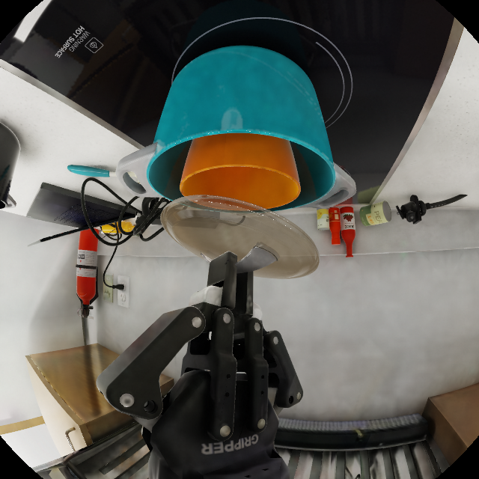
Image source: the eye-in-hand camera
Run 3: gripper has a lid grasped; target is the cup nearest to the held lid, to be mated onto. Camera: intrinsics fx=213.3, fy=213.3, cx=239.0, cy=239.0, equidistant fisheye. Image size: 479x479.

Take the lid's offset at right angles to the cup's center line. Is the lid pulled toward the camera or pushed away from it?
pushed

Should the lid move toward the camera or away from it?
toward

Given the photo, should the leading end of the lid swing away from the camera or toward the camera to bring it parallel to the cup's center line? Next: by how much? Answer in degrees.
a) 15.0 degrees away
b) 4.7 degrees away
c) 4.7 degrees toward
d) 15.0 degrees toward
d

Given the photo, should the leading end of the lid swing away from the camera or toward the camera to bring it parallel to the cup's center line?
toward

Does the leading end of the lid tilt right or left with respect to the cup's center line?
right

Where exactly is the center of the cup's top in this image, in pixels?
[240, 194]

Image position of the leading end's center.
[238, 244]

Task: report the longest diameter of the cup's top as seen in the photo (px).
122

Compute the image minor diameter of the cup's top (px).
45

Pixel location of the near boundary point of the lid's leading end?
[247, 201]

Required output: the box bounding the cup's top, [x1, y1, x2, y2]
[179, 165, 300, 210]

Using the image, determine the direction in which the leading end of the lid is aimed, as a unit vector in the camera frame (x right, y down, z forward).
[0.28, -0.88, 0.39]

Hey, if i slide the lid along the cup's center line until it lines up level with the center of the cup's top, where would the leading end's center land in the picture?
[239, 202]
